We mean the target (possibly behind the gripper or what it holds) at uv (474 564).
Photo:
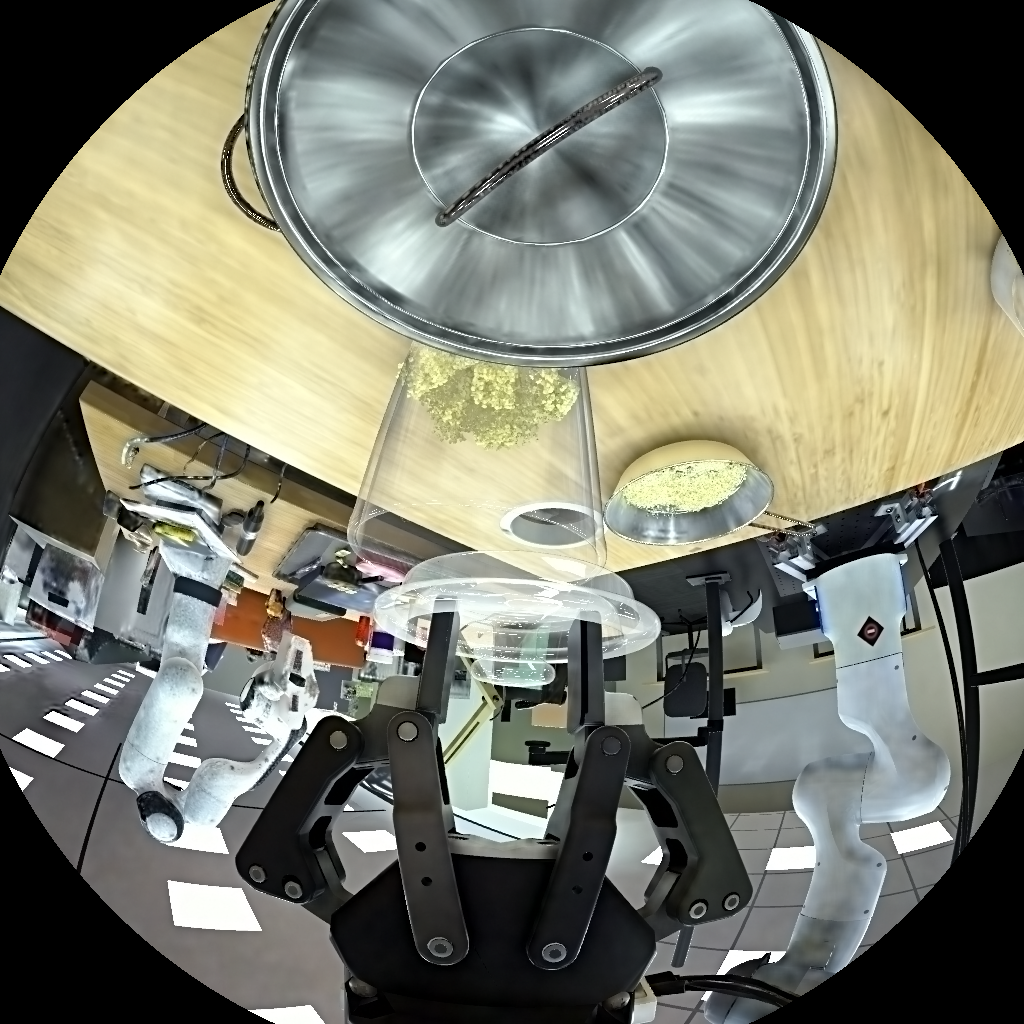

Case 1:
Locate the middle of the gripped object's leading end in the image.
(517, 595)

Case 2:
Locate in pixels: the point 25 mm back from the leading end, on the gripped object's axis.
(512, 670)

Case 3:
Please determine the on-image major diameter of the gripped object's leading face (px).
226 px

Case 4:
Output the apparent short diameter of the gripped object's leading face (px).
76 px

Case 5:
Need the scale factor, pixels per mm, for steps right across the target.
3.0

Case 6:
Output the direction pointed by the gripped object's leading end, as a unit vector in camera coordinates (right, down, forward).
[0.07, -0.86, 0.51]

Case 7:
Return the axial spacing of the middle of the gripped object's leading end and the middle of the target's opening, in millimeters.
9.0 mm

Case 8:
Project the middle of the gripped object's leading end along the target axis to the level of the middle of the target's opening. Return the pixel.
(519, 570)

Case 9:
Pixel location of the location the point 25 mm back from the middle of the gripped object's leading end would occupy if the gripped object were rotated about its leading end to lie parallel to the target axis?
(513, 670)

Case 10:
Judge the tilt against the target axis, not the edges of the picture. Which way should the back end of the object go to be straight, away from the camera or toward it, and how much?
Away from the camera, 3 degrees.

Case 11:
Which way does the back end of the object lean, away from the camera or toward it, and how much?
Toward the camera, 3 degrees.

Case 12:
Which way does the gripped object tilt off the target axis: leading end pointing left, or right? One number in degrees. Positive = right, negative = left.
1

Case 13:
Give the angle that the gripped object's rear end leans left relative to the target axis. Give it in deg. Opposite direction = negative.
1

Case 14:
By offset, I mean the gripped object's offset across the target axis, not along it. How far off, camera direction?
2.8 mm too far from the camera.

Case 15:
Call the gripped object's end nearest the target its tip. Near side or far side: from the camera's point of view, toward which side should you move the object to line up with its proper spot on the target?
Near side

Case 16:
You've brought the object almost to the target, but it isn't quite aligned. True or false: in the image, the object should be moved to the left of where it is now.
True

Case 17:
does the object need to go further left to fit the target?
yes
